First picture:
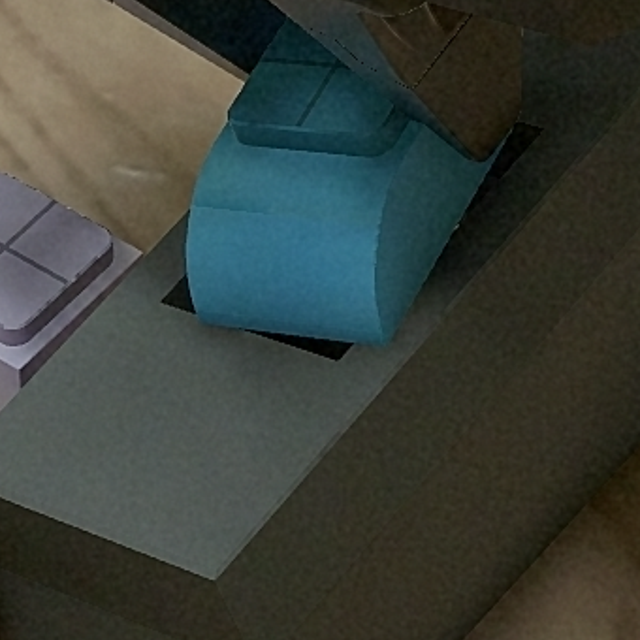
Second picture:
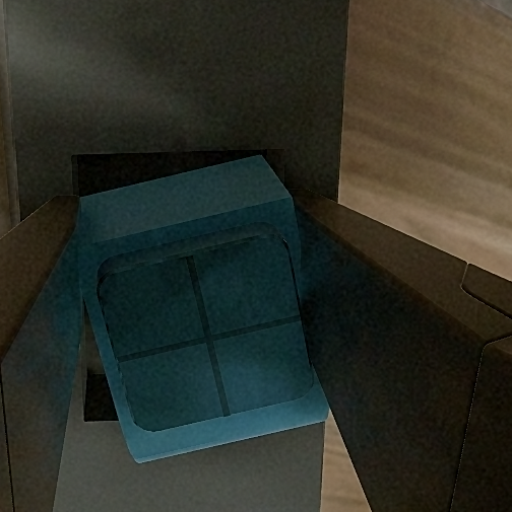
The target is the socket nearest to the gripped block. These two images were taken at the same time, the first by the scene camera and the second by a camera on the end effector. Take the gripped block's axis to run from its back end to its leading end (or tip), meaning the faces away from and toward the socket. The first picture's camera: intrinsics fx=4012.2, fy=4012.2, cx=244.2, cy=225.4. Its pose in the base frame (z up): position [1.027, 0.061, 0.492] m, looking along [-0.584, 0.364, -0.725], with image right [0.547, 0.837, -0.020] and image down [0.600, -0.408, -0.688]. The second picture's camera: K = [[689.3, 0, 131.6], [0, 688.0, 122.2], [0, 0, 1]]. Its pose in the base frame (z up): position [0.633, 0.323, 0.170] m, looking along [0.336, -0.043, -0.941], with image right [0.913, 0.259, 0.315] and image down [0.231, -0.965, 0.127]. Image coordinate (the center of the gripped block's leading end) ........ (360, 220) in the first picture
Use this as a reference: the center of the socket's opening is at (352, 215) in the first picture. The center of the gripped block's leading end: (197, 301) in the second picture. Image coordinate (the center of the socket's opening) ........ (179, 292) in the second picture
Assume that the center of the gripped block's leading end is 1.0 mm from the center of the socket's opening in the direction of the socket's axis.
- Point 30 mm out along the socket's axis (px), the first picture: (288, 64)
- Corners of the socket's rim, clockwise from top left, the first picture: (364, 80), (544, 128), (338, 361), (159, 302)
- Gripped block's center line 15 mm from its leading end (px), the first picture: (330, 146)
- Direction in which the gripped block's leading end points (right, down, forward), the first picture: [0.31, 0.71, 0.63]
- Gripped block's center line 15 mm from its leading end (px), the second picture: (210, 351)
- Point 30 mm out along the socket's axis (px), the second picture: (198, 403)
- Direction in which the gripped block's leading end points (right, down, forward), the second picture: [-0.04, -0.26, 0.96]
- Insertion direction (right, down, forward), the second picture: [-0.02, -0.25, 0.97]
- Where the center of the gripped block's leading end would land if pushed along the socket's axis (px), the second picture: (197, 298)
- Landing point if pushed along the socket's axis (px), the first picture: (362, 225)
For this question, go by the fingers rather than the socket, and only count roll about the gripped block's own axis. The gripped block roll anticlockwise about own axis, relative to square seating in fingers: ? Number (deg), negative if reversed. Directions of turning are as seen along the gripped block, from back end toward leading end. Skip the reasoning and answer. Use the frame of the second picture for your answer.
12.4
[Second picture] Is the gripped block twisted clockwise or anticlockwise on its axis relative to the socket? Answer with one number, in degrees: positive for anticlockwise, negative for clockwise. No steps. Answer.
12.1
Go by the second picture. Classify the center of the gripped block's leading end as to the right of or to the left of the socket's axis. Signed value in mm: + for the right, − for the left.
2.8
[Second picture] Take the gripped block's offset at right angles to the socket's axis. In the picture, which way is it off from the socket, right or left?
right
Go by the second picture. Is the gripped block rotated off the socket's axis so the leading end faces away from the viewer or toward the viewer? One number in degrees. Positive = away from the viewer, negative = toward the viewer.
-0.8
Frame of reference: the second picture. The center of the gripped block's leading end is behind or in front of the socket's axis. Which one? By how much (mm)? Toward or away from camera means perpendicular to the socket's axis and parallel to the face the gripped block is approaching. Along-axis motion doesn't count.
1.7 mm behind
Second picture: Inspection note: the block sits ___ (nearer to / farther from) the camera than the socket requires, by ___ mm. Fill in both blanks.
Farther from, 1.7 mm
